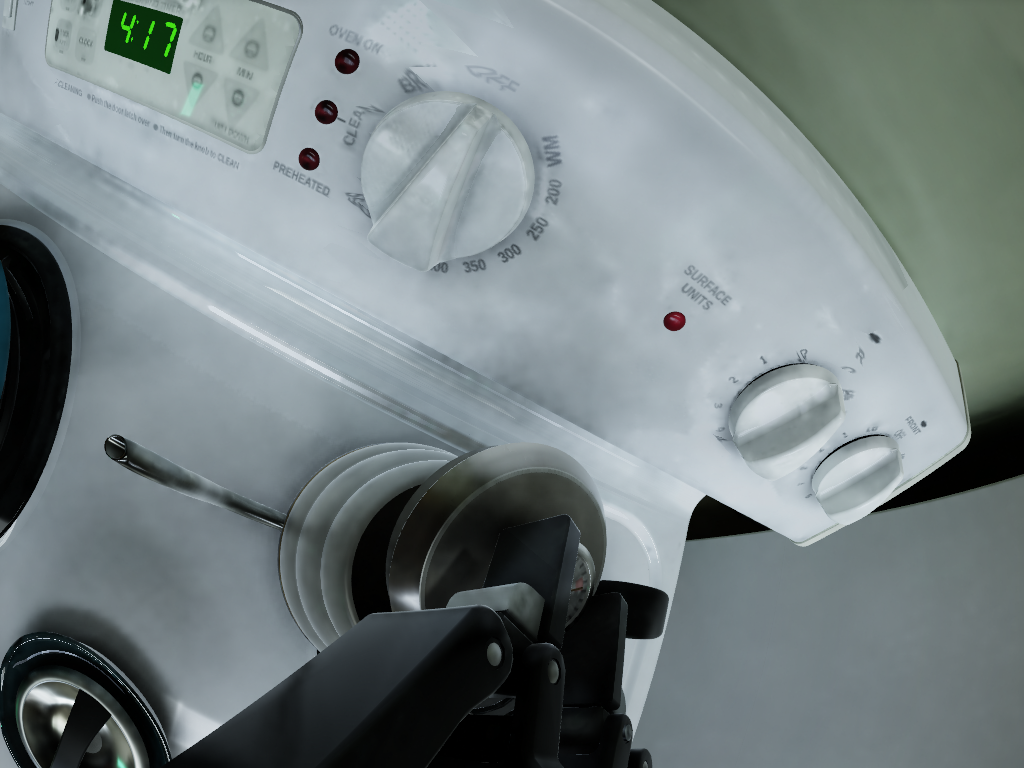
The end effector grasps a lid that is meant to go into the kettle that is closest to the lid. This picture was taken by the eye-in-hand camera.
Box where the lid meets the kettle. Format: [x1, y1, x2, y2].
[280, 358, 690, 768]
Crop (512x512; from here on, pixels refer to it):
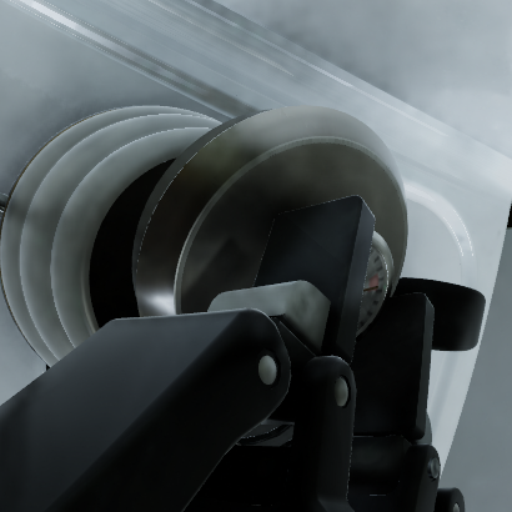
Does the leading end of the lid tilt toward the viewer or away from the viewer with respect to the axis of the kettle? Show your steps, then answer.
Leading end at [269, 247]
10 mm back along its center line: [289, 261]
If it were straight, that would be at [285, 248]
The difference has a component of 7.2 px away from the viewer
At about 3.51 px/mm, that's 7.2 / 3.51 = 2.1 mm
Its rear end leans asin(2.1 / 10) = 12° that way, so its leading end points toward the viewer
Answer: toward
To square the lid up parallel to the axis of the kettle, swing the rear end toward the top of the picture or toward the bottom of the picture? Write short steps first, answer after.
Leading end at [269, 247]
10 mm back along its center line: [289, 261]
If it were straight, that would be at [285, 248]
The difference has a component of 11.7 px toward the bottom of the picture
At about 3.8 px/mm, that's 11.7 / 3.8 = 3.1 mm
Its rear end leans asin(3.1 / 10) = 18° that way, so its leading end points toward the top of the picture
Answer: up
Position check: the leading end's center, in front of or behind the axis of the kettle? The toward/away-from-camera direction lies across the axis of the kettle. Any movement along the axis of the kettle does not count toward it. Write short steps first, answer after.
Leading end at [269, 247], kettle at [219, 278]
Gap along the axis ≈ 22.7 mm
Pushed straight in, it lands at [239, 245]
Its miss has a component of 14.5 px away from the viewer
Scale that way ≈ 3.09 px/mm
Offset = 14.5 / 3.09 = 4.7 mm
Answer: behind
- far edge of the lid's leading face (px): [370, 254]
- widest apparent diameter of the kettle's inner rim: 250 px
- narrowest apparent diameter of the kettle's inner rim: 241 px
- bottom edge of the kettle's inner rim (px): [200, 401]
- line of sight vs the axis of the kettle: 20°
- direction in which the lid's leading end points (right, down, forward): [-0.55, -0.05, 0.84]
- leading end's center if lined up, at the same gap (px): [247, 285]
